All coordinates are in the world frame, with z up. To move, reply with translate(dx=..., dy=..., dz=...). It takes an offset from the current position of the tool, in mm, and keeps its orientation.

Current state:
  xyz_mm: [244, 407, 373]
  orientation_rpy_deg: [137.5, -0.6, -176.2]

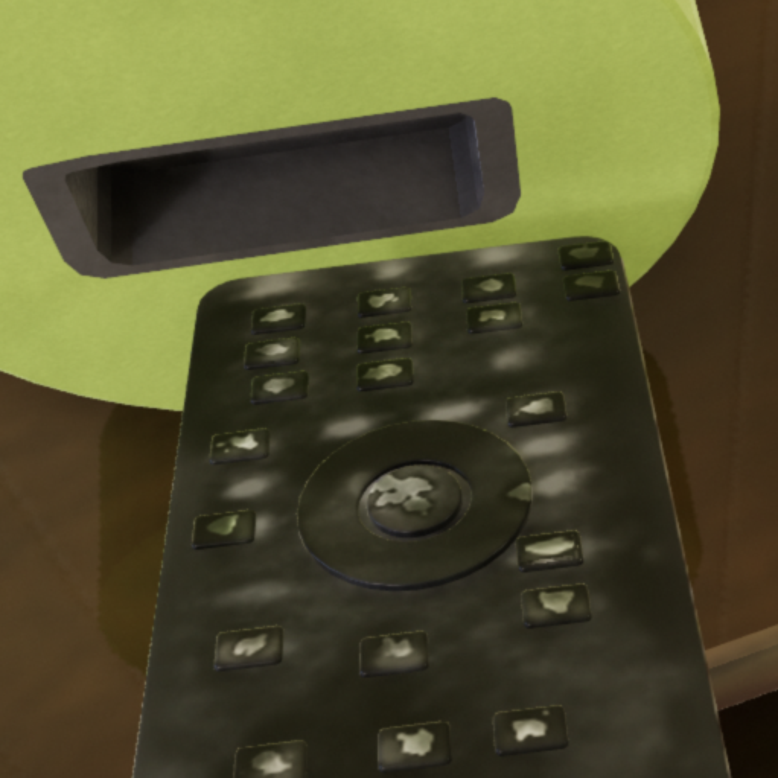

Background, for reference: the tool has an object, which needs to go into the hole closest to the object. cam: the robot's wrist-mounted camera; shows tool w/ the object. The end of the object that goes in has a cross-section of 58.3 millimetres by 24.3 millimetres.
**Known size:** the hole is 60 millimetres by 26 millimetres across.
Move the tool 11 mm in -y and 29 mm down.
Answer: translate(dx=0, dy=-11, dz=-29)
